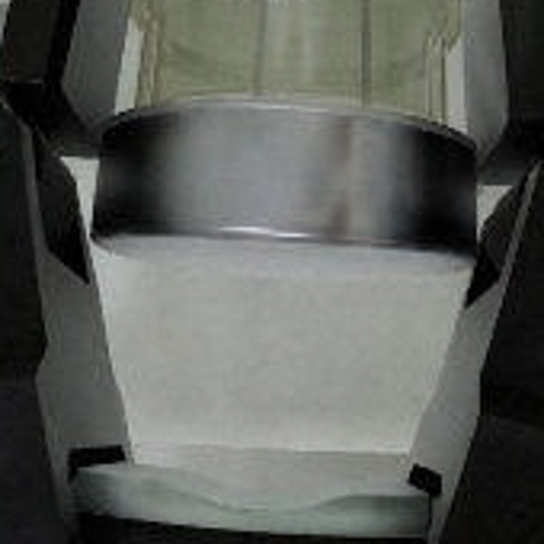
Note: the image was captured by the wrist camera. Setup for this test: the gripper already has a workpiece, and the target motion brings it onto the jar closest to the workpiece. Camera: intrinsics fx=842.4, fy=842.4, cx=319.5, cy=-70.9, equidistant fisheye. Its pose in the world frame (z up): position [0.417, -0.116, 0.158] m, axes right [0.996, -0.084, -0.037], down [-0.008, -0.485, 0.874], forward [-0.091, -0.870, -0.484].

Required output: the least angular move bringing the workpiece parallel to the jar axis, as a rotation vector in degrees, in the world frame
[-1, 0, 0]

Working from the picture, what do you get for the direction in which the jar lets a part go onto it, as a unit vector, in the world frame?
[0.00, 0.00, -1.00]

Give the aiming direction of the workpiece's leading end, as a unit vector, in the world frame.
[0.01, 0.01, -1.00]

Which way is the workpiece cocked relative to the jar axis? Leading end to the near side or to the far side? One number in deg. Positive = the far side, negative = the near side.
-0.5

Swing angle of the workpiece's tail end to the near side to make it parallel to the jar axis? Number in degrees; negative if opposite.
0.5

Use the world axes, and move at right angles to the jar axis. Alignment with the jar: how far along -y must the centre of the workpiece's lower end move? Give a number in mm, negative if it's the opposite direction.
2.1

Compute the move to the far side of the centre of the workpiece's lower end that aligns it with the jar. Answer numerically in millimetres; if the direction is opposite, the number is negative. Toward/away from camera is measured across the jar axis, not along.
2.1

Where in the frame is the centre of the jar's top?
(289, 137)

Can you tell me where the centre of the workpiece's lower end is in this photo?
(289, 151)

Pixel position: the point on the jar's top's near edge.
(292, 88)

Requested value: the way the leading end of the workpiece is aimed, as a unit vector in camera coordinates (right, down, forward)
[0.04, -0.88, 0.48]

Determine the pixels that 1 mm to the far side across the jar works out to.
2.1

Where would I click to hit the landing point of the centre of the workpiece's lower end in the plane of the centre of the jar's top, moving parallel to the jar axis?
(290, 132)

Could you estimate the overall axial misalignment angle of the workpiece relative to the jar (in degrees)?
0.6
